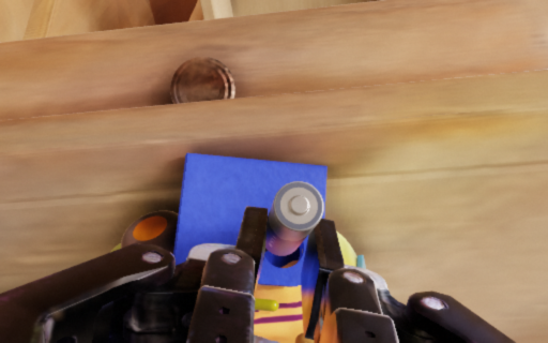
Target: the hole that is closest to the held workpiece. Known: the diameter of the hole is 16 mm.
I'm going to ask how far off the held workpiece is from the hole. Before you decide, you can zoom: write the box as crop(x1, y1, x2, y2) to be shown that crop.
crop(220, 190, 330, 300)
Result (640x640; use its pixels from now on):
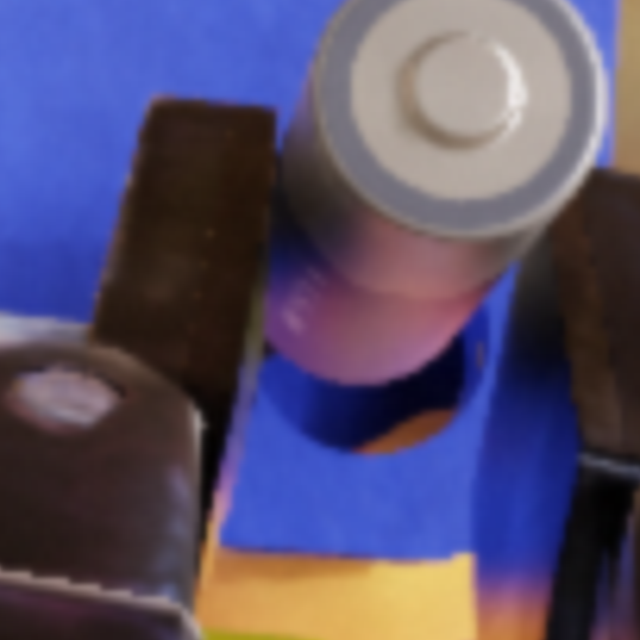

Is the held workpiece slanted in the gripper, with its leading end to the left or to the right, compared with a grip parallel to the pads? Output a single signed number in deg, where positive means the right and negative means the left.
-1

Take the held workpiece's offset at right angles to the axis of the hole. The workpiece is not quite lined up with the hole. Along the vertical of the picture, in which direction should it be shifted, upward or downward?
Downward

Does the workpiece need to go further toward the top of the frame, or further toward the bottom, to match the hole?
Further toward the bottom

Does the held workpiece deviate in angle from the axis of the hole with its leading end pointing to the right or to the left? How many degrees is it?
0°
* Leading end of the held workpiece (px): (357, 271)
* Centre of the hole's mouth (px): (369, 332)
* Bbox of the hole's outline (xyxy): [248, 214, 489, 453]
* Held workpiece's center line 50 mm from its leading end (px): (462, 88)
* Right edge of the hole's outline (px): (490, 334)
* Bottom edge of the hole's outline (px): (369, 454)
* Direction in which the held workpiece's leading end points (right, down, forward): [-0.08, 0.29, 0.95]
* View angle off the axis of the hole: 10°
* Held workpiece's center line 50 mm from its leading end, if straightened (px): (458, 95)
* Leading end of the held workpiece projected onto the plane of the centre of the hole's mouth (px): (335, 309)
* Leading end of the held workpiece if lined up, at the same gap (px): (393, 296)
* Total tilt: 0°
